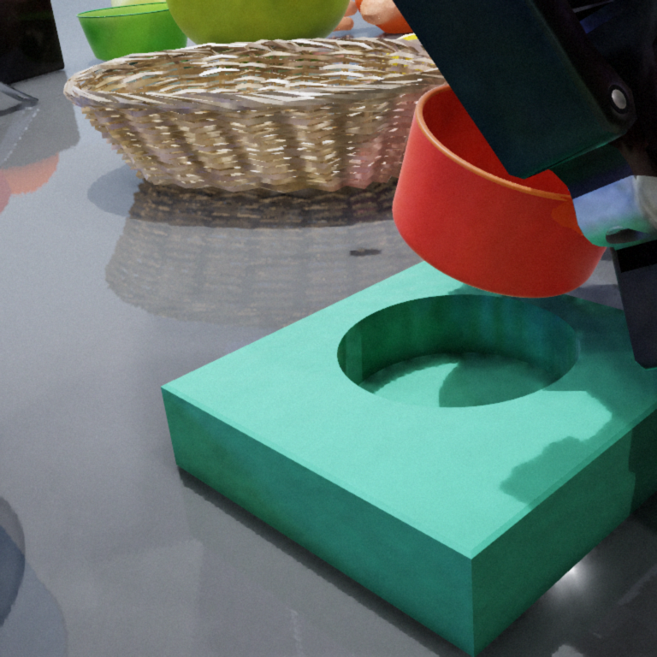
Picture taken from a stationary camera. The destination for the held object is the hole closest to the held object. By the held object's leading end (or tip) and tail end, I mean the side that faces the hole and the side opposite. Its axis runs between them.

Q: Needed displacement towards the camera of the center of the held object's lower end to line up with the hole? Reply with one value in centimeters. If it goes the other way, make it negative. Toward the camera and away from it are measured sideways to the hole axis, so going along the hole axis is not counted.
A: 2.7
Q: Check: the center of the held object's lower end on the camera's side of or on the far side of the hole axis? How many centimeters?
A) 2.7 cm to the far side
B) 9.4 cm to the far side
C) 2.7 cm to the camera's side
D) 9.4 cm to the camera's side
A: A
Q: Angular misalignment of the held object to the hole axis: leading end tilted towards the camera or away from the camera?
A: away
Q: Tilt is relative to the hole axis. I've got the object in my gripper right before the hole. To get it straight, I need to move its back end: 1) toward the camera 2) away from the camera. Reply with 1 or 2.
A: 2
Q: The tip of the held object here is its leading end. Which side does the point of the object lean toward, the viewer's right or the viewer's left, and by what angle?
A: The viewer's left, 19.2°
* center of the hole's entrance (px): [455, 344]
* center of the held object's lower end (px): [489, 237]
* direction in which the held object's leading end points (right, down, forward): [-0.22, 0.76, 0.61]
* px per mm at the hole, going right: 3.7
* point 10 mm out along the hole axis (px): [453, 310]
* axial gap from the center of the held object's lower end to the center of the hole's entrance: 2.0 cm
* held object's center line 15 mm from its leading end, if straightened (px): [488, 186]
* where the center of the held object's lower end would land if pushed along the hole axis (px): [490, 300]
